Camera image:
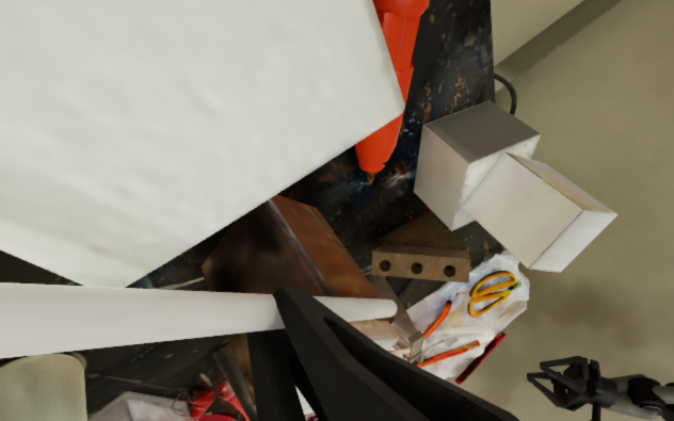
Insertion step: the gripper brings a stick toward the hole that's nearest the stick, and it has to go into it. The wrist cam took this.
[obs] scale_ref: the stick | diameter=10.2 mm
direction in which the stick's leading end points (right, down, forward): [0.34, 0.15, 0.93]
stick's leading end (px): [389, 308]
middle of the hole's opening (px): [416, 268]
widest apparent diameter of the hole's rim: 12 px
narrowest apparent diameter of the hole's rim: 11 px
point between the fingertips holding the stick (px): [273, 304]
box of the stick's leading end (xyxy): [380, 299, 397, 317]
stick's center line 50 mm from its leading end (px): [358, 309]

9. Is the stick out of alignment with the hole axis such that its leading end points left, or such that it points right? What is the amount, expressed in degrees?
right, 9°

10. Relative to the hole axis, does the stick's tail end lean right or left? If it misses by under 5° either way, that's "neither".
left
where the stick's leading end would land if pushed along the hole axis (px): [410, 269]

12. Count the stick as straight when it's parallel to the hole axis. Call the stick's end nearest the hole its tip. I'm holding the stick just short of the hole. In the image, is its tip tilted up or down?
Down

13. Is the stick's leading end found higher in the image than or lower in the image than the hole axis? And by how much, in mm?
lower, 1 mm
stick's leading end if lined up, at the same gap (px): [398, 307]
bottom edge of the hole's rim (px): [416, 274]
